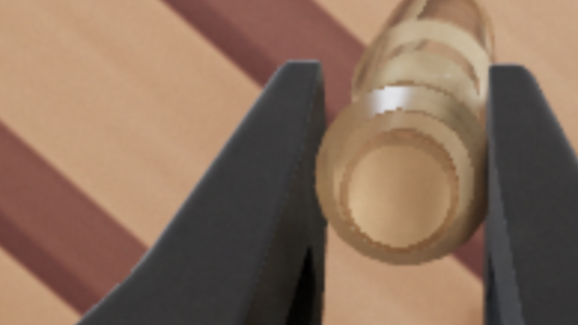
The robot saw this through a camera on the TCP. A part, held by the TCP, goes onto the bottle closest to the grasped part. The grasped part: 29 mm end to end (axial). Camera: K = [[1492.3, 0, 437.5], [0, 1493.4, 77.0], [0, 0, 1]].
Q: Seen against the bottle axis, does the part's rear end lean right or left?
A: right
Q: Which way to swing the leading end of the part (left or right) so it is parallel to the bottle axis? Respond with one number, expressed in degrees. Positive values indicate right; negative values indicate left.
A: +2
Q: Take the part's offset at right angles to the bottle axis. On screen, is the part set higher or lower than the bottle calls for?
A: lower
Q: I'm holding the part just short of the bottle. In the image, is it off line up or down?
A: down
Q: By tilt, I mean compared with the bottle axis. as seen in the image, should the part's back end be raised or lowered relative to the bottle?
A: it should be lowered.
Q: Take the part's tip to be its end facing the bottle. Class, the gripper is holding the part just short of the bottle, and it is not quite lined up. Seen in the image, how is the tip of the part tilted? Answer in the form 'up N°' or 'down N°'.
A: down 6°
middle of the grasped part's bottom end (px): (409,162)
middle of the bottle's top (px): (420,111)
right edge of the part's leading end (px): (490,163)
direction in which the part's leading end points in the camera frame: [0.01, -0.02, 1.00]
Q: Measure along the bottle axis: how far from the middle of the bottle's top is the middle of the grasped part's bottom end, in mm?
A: Hard to tell when looking along the axis: roughly 0 to 11 mm. A side view would settle it.
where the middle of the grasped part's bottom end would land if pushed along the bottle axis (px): (410,156)
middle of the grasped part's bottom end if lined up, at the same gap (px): (418,116)
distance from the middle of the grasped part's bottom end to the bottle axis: 4.1 mm
